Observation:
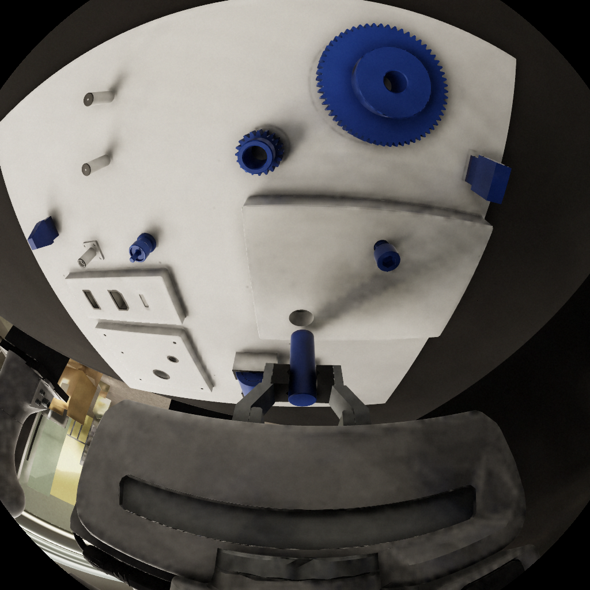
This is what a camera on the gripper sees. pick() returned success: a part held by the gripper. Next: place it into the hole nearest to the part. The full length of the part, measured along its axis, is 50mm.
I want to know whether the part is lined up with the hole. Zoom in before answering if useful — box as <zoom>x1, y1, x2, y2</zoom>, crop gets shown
<zoom>200, 300, 350, 450</zoom>
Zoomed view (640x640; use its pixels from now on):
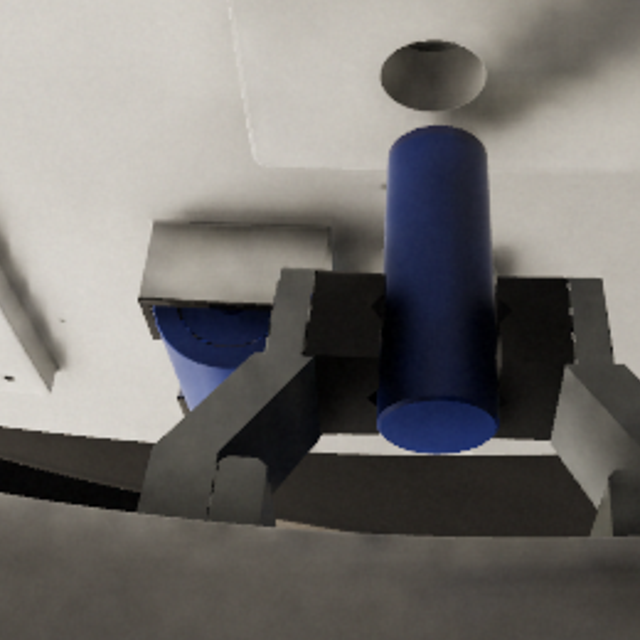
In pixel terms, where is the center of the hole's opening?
(433, 77)
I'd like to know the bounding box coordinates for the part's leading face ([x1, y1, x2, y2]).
[387, 122, 487, 191]
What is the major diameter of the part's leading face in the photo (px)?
100 px
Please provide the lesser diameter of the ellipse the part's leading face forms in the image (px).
68 px
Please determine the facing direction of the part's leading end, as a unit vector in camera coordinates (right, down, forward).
[0.02, -0.60, 0.80]
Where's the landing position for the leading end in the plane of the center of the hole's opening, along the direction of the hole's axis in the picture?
(437, 119)
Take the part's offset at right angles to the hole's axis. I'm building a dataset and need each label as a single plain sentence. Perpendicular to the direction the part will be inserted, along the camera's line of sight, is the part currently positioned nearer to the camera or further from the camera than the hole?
It is positioned further from the camera.
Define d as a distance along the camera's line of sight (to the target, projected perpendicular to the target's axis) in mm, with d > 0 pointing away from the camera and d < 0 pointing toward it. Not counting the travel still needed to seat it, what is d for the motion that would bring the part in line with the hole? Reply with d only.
-10.3
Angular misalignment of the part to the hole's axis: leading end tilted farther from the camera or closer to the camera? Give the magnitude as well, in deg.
farther, 5°
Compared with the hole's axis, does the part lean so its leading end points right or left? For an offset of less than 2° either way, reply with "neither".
neither
